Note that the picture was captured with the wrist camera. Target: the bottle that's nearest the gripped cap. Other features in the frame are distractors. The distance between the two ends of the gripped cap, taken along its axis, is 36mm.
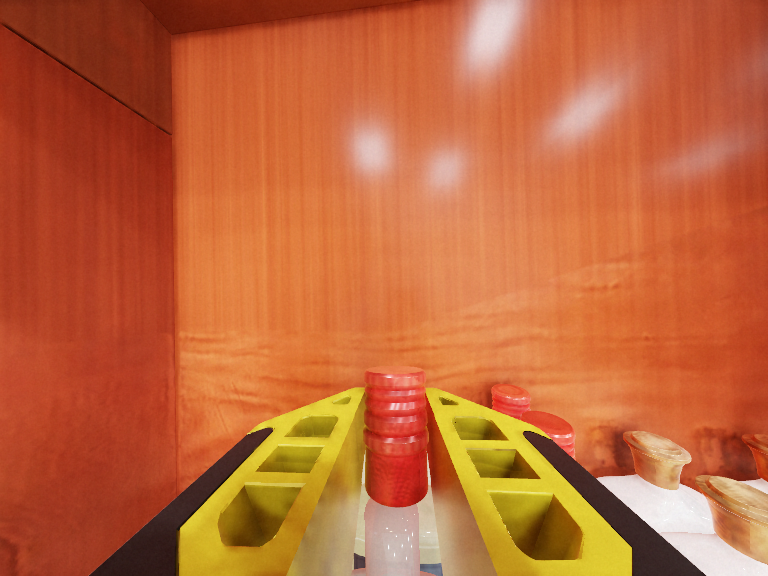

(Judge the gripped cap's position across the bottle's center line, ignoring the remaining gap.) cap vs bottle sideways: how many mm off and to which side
1.9 mm, right
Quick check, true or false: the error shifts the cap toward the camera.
True
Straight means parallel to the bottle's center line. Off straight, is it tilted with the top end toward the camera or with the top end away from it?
Top away
